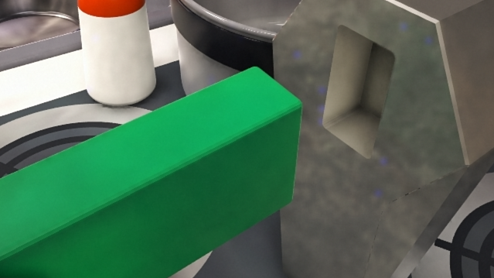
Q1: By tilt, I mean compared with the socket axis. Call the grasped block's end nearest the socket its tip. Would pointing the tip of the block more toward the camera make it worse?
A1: Yes
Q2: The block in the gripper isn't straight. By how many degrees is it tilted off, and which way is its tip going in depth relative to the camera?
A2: 4°, tip toward the camera
